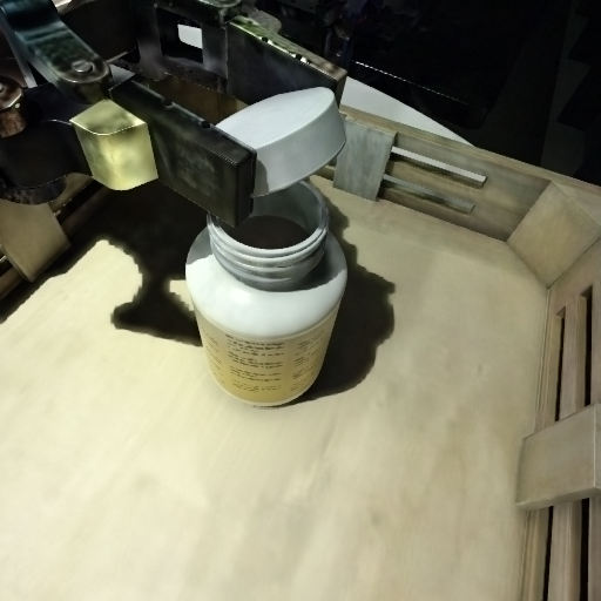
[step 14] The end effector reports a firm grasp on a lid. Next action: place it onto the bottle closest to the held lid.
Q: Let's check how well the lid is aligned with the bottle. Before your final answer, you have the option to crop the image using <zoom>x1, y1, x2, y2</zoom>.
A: <zoom>130, 60, 350, 280</zoom>
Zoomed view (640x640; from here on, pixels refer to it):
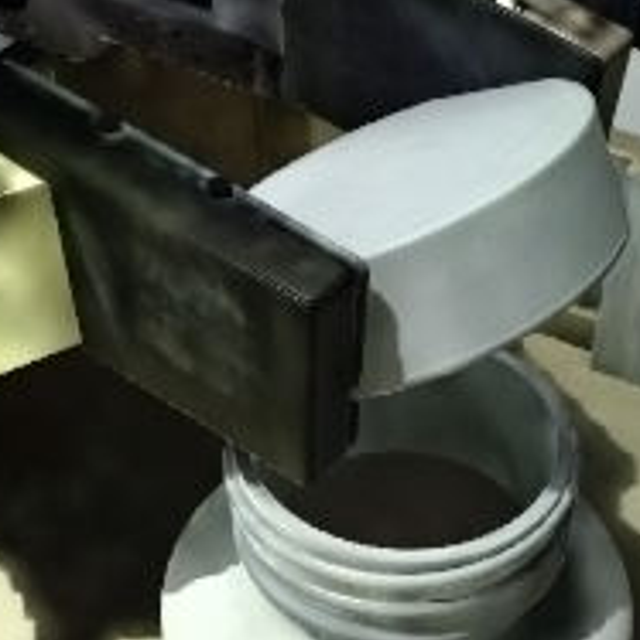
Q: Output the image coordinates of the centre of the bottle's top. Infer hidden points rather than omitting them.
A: [407, 434]
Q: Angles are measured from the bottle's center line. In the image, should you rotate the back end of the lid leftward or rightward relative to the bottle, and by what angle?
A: Rightward, 23°
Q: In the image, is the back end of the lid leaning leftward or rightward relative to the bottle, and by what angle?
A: Leftward, 23°
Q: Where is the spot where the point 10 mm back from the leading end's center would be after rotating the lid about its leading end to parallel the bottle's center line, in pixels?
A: [436, 197]
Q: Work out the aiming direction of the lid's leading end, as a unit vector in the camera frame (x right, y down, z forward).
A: [0.33, 0.71, 0.63]
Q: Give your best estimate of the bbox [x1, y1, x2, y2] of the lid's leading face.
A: [245, 193, 631, 404]
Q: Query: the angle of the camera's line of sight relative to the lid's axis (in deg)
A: 70°
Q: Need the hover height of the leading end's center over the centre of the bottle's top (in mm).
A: 11.2 mm
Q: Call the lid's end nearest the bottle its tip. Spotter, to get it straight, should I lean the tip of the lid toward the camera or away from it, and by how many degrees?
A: Away from the camera, 15°
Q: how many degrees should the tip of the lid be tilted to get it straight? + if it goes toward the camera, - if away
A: -15°
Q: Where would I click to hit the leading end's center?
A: [432, 290]
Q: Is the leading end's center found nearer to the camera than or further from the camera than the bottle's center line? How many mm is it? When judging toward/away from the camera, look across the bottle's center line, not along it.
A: Further, 8.5 mm
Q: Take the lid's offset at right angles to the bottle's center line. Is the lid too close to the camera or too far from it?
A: Too far
